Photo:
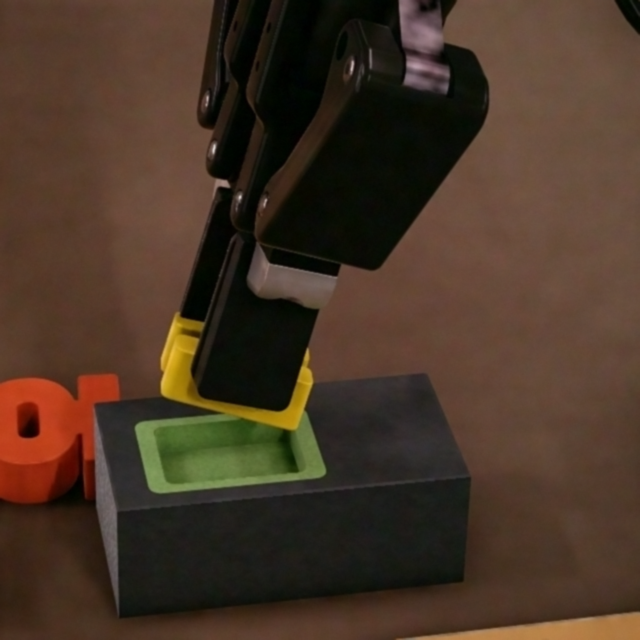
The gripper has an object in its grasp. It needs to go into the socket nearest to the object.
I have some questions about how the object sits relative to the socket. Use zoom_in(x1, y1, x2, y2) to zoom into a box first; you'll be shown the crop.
zoom_in(120, 310, 450, 640)
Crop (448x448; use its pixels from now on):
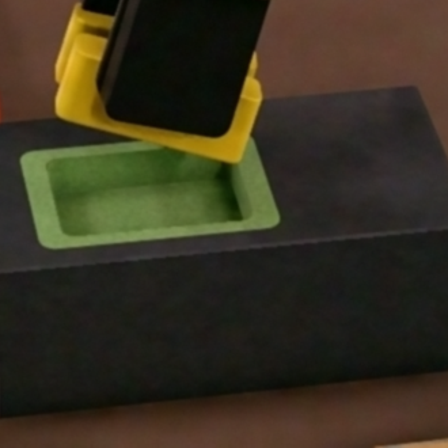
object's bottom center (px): (146, 114)
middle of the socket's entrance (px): (148, 189)
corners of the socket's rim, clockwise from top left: (43, 159), (230, 142), (256, 219), (63, 237)
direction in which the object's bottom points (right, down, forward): [-0.30, 0.88, 0.36]
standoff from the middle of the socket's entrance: 15.2 mm
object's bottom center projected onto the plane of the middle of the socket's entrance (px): (145, 188)

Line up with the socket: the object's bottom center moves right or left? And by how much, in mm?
right, 0.5 mm

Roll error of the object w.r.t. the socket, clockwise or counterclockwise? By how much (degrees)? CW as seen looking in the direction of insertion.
clockwise, 9°

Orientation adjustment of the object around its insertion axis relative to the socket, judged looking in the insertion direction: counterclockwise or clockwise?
counterclockwise

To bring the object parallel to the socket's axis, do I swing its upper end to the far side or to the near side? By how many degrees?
near side, 10°

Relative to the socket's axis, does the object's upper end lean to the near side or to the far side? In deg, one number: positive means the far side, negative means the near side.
10

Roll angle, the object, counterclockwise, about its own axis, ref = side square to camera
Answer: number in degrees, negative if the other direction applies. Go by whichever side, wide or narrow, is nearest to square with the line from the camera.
9

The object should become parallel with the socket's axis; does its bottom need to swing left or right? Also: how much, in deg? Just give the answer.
right, 16°
